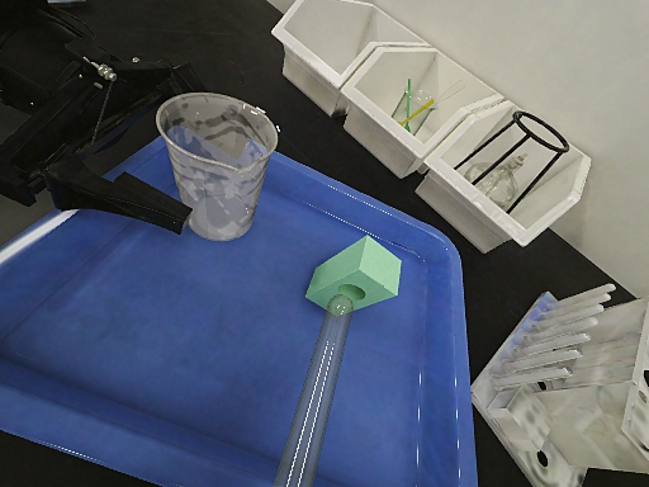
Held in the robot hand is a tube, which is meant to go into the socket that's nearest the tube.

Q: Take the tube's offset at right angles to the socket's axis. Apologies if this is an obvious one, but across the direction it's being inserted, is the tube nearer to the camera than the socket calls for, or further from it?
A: nearer
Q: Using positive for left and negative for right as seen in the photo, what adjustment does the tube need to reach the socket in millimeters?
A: -5.3 mm
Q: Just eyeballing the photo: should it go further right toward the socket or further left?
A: It should go further right.
